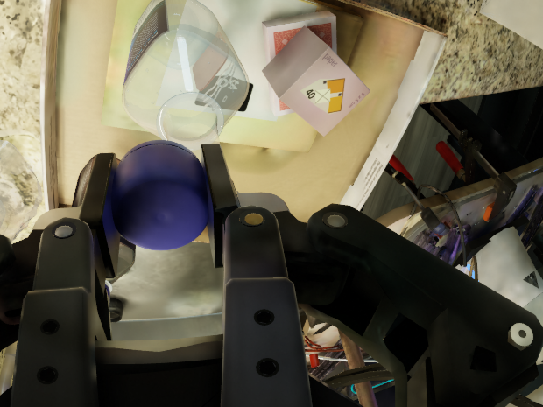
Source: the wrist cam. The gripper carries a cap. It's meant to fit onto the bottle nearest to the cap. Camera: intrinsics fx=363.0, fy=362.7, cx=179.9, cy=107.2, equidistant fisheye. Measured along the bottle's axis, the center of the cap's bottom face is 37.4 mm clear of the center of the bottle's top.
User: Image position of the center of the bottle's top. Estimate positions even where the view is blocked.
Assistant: [193, 145]
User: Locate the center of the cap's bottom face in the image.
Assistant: [159, 177]
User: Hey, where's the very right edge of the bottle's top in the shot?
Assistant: [219, 142]
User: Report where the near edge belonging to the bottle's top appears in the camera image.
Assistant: [192, 123]
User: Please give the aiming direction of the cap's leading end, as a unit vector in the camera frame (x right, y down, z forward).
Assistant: [-0.06, -0.35, 0.94]
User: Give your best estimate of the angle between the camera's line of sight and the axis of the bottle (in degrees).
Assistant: 36
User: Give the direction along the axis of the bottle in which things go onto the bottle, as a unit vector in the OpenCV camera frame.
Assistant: [-0.06, -0.50, 0.86]
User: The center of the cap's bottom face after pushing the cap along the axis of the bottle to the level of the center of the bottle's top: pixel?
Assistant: [158, 118]
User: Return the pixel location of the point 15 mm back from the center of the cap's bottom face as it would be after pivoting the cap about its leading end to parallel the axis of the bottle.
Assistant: [160, 209]
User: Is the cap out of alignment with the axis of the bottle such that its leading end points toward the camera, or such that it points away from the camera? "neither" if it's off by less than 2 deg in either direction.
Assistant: Away
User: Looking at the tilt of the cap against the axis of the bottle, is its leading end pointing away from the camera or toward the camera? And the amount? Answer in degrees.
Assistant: 10 deg away
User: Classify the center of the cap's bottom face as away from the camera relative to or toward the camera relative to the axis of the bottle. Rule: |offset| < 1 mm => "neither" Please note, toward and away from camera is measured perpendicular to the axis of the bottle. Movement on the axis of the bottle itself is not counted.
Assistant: Toward
